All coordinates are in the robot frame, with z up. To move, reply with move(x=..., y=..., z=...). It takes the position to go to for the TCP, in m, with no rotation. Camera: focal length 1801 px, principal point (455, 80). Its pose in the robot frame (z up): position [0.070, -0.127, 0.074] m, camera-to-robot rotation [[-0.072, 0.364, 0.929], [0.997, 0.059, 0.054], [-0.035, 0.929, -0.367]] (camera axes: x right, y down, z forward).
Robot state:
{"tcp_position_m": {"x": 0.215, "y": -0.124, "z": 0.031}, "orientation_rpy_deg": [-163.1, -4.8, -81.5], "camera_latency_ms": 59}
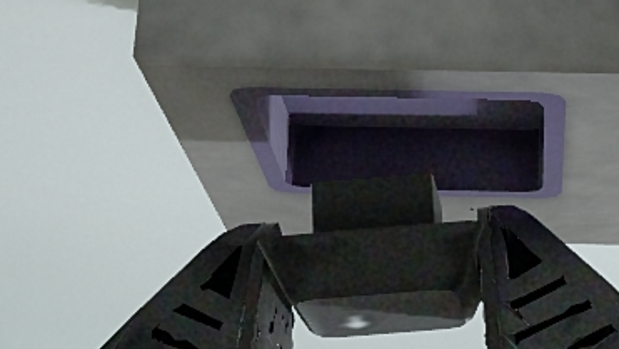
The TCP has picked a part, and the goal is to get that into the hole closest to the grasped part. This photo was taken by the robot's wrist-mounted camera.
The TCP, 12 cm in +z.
move(x=0.215, y=-0.124, z=0.151)

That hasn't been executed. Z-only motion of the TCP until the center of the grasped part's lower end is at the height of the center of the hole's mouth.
move(x=0.215, y=-0.124, z=0.026)
